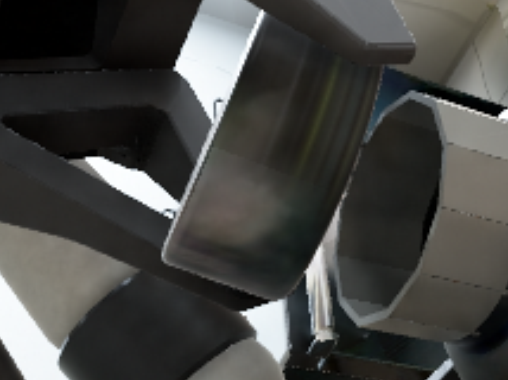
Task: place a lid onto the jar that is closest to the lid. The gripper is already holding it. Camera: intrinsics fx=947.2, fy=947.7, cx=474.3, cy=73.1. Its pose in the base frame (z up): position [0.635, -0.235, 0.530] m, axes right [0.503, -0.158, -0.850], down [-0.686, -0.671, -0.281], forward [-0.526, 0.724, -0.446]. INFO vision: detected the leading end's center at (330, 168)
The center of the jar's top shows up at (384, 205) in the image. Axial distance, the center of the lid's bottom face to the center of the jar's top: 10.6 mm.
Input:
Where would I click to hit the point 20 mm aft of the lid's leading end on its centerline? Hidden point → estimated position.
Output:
(216, 125)

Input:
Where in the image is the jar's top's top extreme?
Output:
(414, 90)

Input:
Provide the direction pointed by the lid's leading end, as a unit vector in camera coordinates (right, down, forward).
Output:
[0.89, 0.38, 0.24]

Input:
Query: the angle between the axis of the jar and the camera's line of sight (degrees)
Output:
66.6°

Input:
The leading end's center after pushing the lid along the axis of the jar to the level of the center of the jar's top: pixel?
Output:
(386, 183)

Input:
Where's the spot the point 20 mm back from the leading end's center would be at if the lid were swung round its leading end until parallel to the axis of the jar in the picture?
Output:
(215, 139)

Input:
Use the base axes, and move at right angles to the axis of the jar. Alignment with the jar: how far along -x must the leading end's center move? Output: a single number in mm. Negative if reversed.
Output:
2

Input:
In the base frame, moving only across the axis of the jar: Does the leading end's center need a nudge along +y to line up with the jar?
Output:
No

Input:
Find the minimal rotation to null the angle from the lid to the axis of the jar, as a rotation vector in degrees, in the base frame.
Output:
[13, 4, 0]

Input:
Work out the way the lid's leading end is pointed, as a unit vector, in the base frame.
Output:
[0.06, -0.22, -0.97]

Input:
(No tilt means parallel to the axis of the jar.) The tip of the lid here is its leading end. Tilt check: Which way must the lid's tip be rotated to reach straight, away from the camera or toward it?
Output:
The tip must be rotated 11.5° away from the camera.

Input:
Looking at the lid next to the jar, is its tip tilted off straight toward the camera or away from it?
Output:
Its tip is tilted off toward the camera.

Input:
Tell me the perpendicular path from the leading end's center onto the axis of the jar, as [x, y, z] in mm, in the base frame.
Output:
[-1.7, -3.6, 0.0]
